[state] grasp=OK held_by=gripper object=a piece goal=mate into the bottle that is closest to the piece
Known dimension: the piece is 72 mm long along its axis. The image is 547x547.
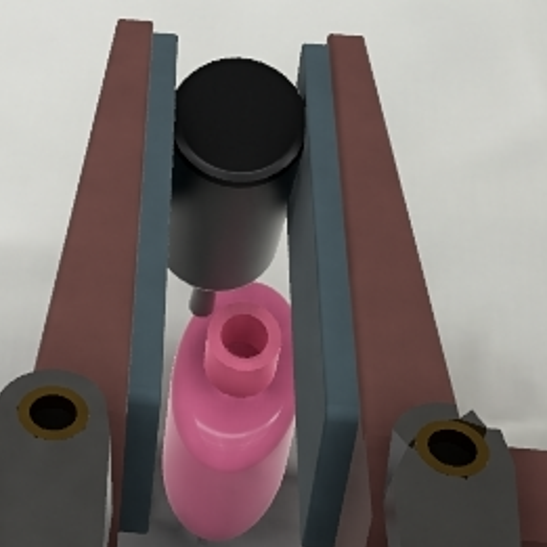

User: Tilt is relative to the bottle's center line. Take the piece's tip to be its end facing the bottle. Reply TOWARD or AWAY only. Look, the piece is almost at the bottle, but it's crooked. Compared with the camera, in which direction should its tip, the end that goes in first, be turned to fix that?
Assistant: TOWARD
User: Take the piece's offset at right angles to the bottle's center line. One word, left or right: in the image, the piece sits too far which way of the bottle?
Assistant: left
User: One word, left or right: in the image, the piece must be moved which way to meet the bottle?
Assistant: right
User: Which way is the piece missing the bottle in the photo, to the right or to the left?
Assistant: It's missing it to the left.
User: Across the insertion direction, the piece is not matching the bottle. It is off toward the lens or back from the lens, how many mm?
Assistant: Back from the lens, 3.5 mm.
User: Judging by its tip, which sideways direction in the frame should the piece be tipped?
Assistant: Right
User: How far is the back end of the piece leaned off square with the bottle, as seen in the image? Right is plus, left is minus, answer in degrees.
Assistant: 2°
